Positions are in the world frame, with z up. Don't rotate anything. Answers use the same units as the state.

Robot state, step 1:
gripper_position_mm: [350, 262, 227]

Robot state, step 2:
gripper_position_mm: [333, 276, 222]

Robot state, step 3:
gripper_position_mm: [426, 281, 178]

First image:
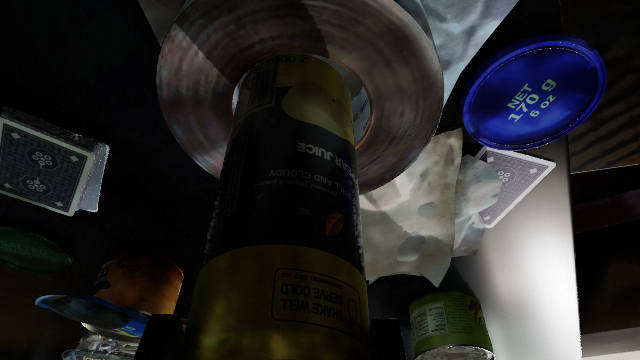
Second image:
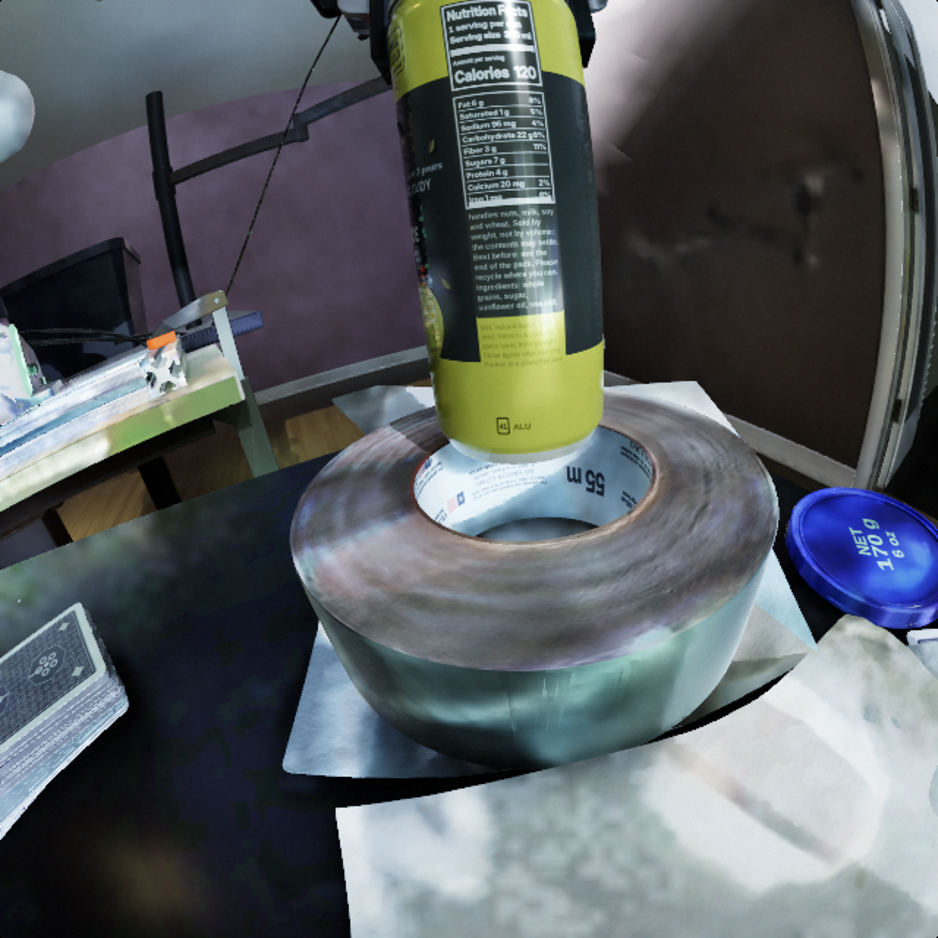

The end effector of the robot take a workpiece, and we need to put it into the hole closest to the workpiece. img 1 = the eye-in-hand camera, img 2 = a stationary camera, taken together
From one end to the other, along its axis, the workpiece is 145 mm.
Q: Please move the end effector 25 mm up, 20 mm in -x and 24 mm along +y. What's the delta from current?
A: [-20, 24, 25]
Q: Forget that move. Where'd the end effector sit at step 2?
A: [333, 276, 222]
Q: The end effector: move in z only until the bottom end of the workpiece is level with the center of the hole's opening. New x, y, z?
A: [426, 281, 173]
